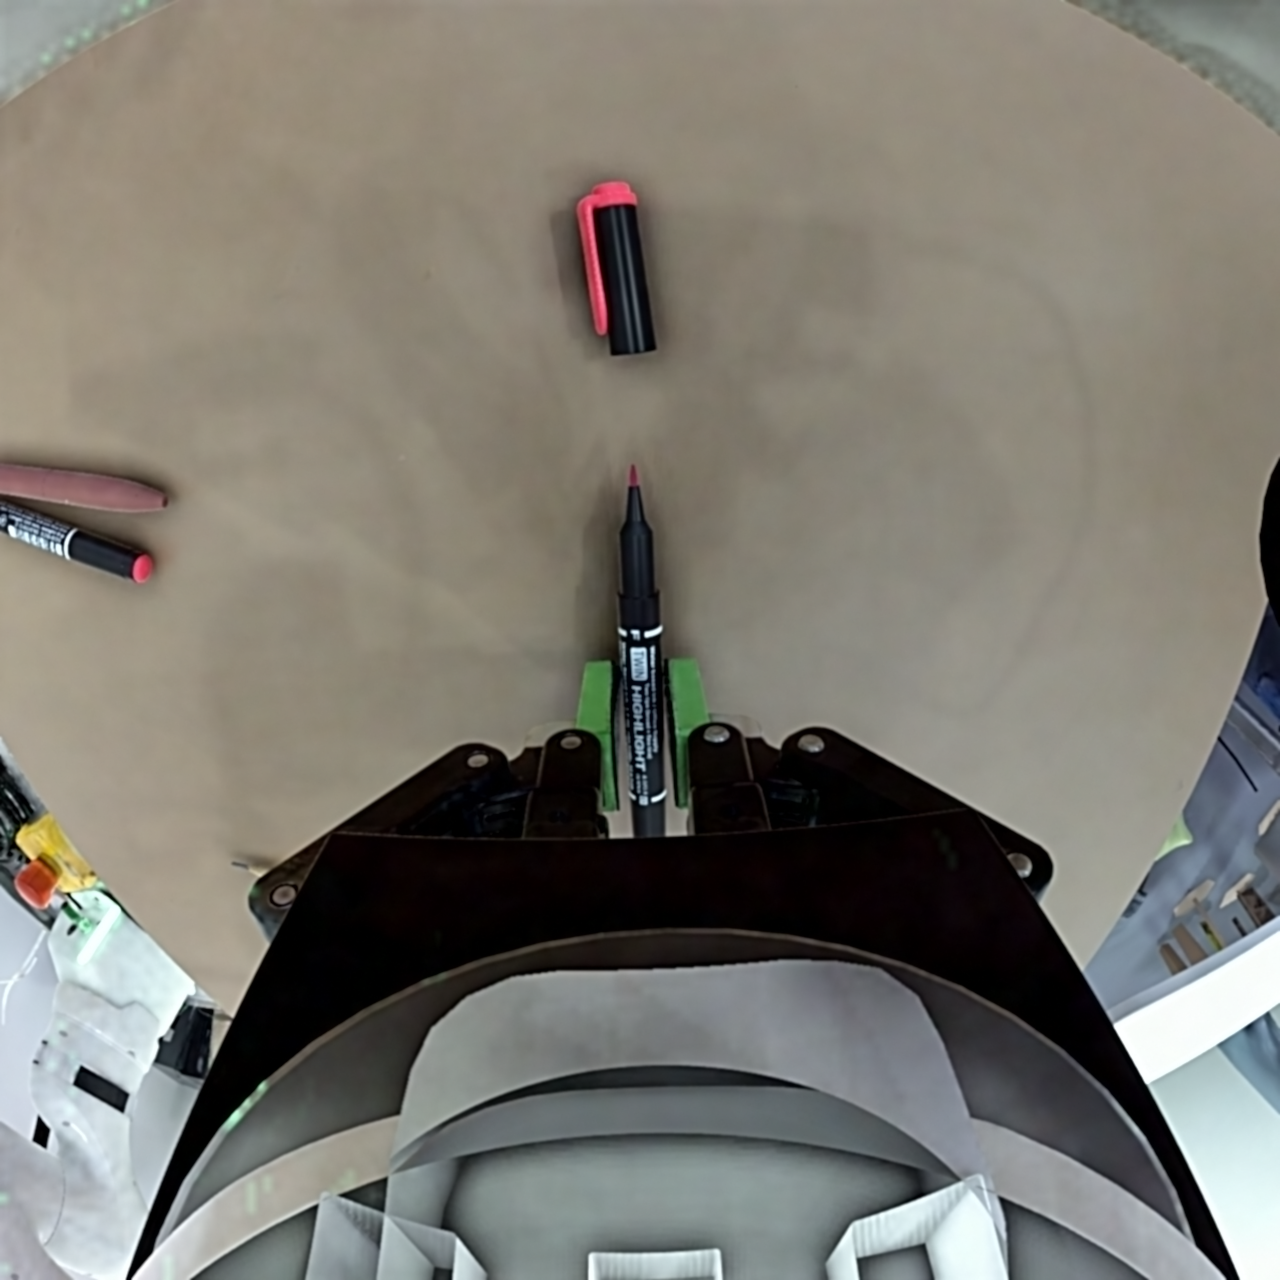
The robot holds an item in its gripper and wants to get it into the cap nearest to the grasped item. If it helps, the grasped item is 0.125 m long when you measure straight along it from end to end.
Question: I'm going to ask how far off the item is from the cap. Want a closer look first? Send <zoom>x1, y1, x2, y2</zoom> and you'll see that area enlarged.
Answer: <zoom>550, 260, 880, 590</zoom>
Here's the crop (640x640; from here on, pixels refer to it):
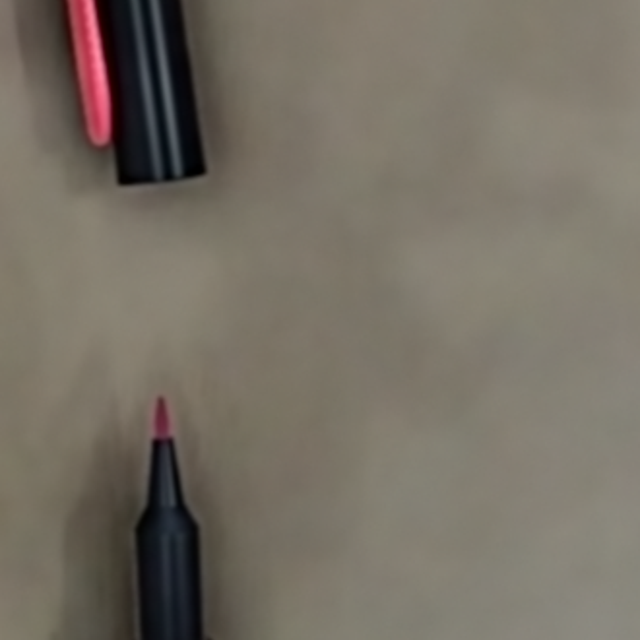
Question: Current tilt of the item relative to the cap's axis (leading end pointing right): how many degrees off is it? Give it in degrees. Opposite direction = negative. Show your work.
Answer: Leading end at (160, 396)
20 mm back along its center line: (167, 555)
If it were straight, that would be at (181, 548)
The difference has a component of 14.4 px left
At about 7.98 px/mm, that's 14.4 / 7.98 = 1.8 mm
Its back end leans asin(1.8 / 20) = 5° that way, so its leading end points right
Final answer: +5
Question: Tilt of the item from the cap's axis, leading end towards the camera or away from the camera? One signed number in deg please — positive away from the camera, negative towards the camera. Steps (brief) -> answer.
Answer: Leading end at (160, 396)
20 mm back along its center line: (167, 555)
If it were straight, that would be at (181, 548)
The difference has a component of 7.3 px towards the camera
At about 2.86 px/mm, that's 7.3 / 2.86 = 2.6 mm
Its back end leans asin(2.6 / 20) = 7° that way, so its leading end points away from the camera
Final answer: +7
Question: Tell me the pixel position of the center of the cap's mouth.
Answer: (162, 180)
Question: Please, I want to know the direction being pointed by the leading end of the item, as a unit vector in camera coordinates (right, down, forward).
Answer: [-0.04, -0.92, -0.38]
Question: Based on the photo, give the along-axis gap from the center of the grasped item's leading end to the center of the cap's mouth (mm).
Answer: 25.9
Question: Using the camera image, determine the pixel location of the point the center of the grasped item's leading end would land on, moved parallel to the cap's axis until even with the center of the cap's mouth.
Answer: (130, 185)
